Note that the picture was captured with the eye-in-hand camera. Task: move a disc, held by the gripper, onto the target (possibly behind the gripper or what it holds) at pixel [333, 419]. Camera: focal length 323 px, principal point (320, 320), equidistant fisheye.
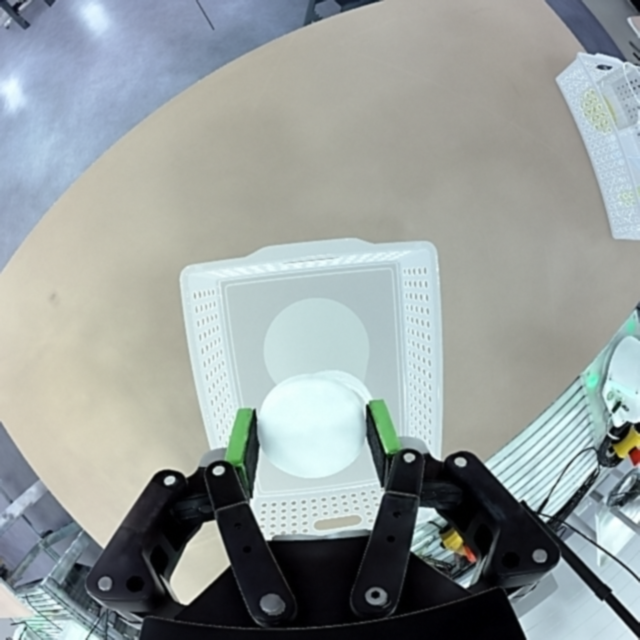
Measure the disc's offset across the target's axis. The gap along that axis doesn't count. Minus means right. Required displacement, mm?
-11.2 mm
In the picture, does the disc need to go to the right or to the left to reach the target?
It needs to go to the right.
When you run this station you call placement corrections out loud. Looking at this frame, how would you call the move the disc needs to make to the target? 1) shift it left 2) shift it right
2
